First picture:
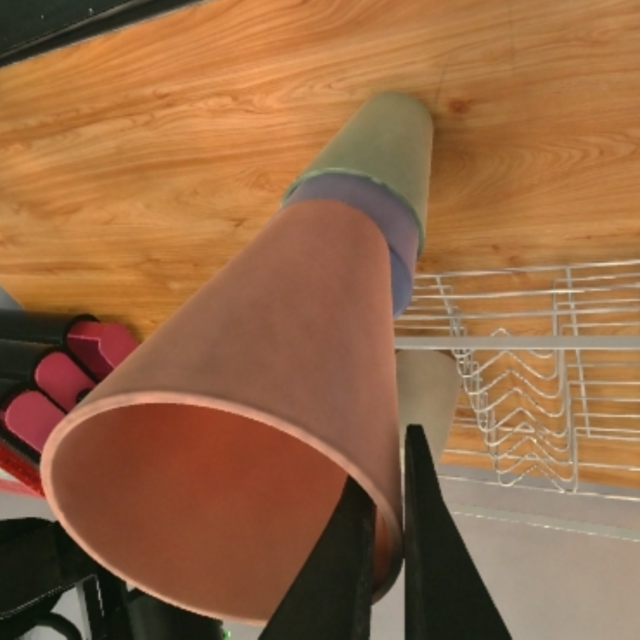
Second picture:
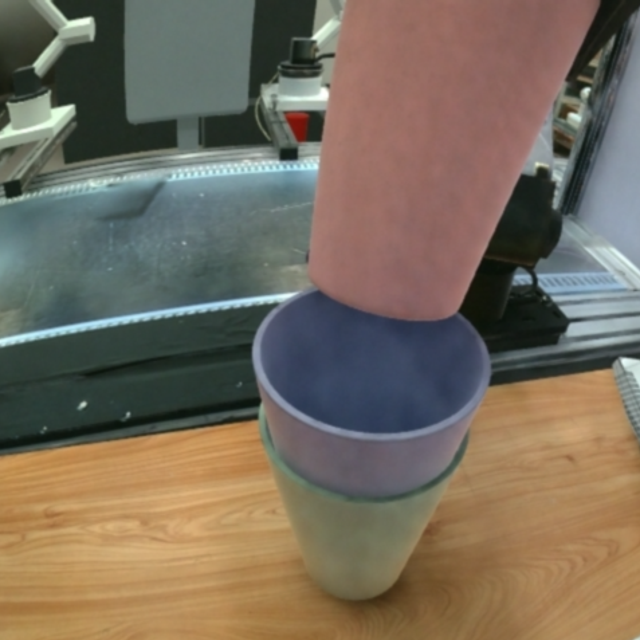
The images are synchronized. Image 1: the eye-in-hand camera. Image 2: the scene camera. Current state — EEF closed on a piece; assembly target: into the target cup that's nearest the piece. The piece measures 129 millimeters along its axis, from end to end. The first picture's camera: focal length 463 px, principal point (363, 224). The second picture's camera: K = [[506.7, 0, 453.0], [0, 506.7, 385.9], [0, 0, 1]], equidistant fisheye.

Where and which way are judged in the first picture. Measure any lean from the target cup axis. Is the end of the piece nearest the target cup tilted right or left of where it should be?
left
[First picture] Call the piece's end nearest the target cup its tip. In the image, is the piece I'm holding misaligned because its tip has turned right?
No
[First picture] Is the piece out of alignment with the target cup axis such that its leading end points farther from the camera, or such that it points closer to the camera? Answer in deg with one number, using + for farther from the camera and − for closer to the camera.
+16
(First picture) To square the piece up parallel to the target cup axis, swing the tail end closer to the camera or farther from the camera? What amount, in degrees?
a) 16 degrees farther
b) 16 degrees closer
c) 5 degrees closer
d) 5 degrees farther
a
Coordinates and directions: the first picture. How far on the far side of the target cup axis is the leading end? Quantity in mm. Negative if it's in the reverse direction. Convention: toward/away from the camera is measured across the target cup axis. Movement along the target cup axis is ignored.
-24.3
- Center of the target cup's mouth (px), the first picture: (331, 276)
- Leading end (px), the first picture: (326, 254)
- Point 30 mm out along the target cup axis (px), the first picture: (312, 320)
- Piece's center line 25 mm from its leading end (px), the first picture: (315, 284)
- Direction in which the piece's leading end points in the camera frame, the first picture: [0.13, -0.45, 0.88]
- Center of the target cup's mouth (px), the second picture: (373, 346)
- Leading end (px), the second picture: (383, 289)
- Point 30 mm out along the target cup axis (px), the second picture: (381, 276)
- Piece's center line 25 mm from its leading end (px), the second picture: (399, 229)
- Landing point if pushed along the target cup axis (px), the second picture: (380, 307)
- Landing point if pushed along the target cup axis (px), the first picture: (332, 242)
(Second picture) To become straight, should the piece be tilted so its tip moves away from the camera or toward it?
It should be tilted so its tip moves away from the camera.
